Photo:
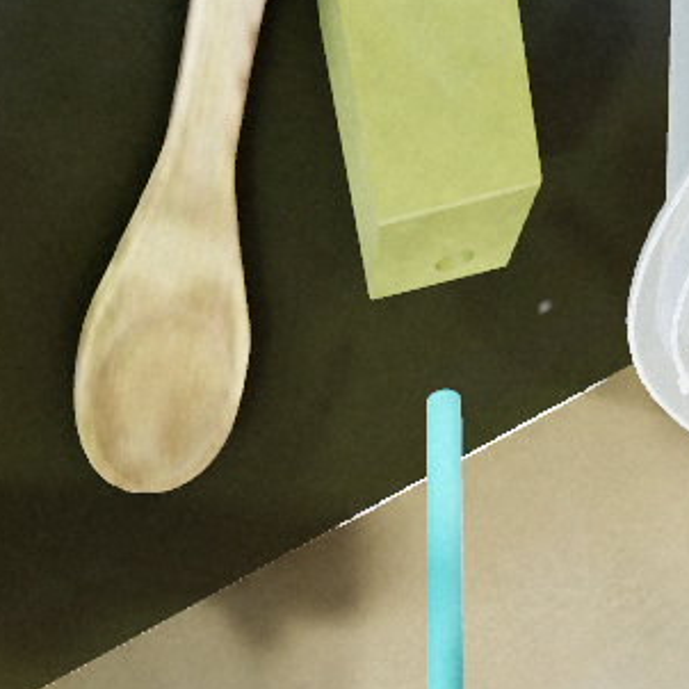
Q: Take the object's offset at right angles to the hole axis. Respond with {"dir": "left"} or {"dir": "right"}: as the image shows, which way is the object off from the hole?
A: {"dir": "left"}
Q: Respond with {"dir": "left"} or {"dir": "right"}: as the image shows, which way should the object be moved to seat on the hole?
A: {"dir": "right"}
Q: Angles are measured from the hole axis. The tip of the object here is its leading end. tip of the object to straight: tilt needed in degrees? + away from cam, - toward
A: -22.1°
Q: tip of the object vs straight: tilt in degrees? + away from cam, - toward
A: +22.1°
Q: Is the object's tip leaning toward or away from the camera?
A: It's leaning away from the camera.
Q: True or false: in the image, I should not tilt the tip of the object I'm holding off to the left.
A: False
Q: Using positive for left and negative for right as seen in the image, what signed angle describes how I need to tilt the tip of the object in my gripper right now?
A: 7.9°
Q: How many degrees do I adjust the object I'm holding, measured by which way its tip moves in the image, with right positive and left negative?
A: -7.9°
